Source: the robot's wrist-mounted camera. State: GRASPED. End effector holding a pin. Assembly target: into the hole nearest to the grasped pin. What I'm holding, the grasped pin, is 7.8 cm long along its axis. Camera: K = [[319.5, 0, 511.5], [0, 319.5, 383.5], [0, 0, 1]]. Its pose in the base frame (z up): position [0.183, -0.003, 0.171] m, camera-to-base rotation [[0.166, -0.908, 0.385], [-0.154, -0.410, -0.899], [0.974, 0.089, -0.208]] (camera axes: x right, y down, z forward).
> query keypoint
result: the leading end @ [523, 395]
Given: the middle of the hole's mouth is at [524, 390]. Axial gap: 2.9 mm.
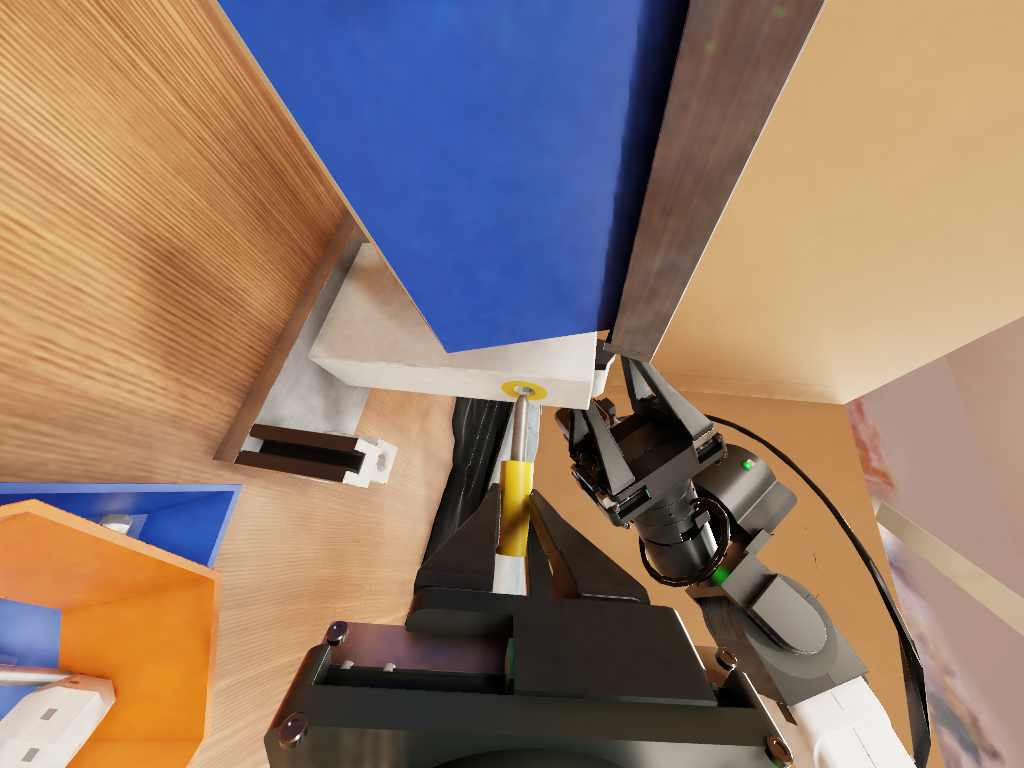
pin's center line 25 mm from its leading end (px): [519, 440]
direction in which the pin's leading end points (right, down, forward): [0.09, -0.94, 0.34]
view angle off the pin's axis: 72.3°
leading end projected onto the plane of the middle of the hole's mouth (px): [523, 390]
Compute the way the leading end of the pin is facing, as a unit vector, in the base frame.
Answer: [1.00, 0.07, -0.07]
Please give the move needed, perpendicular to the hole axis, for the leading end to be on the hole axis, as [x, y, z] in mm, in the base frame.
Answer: [0.0, -0.1, 0.2]
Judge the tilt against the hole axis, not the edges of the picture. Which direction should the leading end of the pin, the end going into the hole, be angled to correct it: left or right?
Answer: right
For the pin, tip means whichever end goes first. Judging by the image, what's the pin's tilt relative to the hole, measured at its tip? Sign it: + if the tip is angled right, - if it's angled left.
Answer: -4.4°
